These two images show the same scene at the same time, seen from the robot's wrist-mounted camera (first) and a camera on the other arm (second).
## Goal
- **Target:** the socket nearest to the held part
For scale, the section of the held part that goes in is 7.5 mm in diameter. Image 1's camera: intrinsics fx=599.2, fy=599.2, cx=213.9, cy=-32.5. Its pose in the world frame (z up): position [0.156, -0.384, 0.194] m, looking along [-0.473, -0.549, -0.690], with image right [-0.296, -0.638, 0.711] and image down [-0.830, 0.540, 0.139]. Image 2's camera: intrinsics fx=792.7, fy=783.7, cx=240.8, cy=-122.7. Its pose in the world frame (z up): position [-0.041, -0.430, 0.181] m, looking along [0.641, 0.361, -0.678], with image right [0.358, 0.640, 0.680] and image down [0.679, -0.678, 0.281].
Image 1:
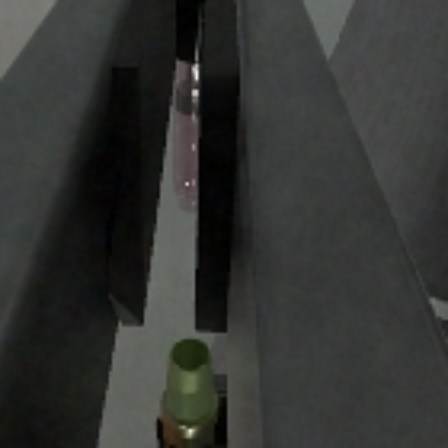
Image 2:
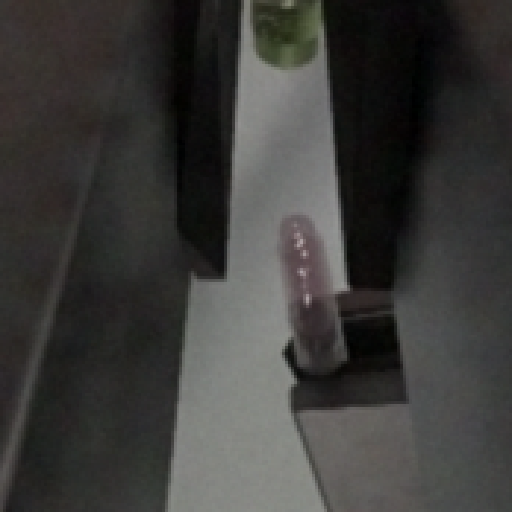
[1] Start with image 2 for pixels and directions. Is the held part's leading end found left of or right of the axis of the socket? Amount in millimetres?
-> right, 1.6 mm
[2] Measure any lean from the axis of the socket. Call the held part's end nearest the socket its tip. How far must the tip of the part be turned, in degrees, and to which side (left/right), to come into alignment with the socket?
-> 8.7 degrees, right
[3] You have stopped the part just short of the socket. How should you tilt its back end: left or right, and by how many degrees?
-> Left, 8.7°
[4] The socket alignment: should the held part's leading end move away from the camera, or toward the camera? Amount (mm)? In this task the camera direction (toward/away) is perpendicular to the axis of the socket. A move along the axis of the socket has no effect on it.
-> away, 0.1 mm
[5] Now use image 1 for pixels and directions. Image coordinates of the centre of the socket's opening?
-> (190, 354)
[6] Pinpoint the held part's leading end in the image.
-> (192, 202)
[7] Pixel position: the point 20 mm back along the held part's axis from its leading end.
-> (194, 104)
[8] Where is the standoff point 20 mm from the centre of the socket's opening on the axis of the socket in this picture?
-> (191, 259)
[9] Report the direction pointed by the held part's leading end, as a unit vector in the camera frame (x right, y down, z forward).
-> [-0.03, 0.95, 0.31]
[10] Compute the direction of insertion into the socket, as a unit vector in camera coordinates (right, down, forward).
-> [-0.02, 0.99, 0.16]
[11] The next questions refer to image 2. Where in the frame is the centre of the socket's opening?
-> (286, 49)
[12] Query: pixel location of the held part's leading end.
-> (296, 229)
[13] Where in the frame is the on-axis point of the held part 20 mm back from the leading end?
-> (314, 321)
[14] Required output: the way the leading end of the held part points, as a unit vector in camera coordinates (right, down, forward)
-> [-0.17, -0.90, -0.39]
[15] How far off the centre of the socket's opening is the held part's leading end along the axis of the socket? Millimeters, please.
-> 32.4 mm
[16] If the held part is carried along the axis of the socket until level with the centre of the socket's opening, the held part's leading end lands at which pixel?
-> (298, 50)
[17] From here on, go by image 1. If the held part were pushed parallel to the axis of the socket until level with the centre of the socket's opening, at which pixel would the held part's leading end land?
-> (190, 361)
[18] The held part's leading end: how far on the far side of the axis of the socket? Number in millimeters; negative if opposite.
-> -1.6
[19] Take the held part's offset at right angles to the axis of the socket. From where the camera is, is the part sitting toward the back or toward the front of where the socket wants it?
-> front
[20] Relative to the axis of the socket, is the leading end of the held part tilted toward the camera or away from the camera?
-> away
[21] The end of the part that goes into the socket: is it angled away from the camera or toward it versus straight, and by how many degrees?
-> Away from the camera, 8.7°
